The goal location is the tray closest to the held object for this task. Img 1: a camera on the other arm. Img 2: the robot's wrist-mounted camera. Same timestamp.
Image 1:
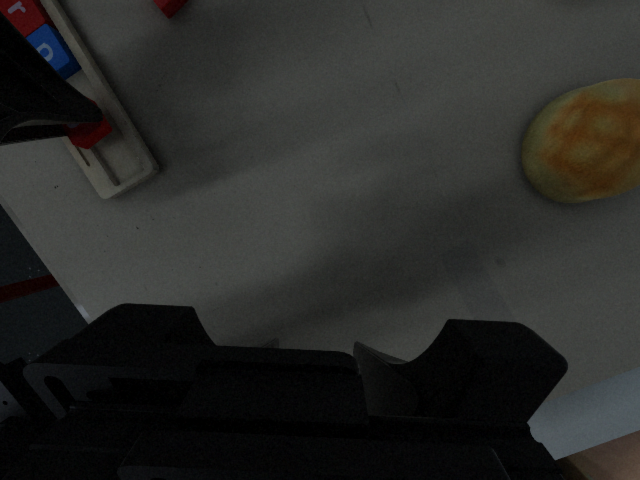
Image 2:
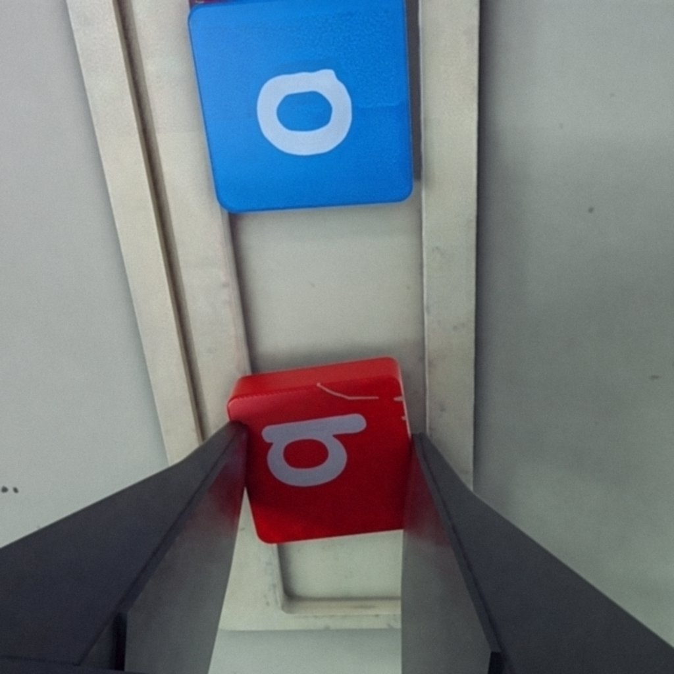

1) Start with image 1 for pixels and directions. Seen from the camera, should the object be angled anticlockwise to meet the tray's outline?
No
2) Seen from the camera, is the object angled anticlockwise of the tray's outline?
Yes
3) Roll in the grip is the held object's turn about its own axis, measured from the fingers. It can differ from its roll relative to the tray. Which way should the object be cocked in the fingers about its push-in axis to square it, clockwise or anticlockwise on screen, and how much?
clockwise, 15°
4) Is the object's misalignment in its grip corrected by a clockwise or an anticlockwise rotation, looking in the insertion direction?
Clockwise
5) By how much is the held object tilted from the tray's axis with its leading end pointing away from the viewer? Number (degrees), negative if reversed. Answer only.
-5
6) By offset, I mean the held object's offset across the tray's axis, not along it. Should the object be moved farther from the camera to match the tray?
No
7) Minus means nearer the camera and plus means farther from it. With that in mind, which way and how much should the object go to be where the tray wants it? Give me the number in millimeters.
-1.4 mm
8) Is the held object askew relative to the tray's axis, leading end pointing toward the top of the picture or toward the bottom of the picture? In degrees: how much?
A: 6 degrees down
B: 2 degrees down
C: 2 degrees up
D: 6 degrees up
A
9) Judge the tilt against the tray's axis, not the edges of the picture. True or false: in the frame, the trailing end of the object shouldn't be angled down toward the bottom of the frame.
False
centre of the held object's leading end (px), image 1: (90, 125)
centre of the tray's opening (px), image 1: (96, 125)
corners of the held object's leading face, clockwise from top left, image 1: (67, 121), (94, 100), (113, 130), (86, 150)
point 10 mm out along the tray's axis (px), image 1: (83, 121)
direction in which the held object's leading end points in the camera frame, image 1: [0.07, -0.03, 1.00]
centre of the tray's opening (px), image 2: (340, 429)
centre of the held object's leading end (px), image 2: (328, 440)
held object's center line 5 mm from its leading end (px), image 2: (327, 453)
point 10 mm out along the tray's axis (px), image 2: (338, 461)
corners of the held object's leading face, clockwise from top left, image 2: (231, 376), (398, 354), (420, 500), (265, 519)
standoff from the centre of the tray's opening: 3.3 mm
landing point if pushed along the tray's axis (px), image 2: (329, 430)
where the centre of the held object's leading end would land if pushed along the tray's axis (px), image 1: (94, 127)
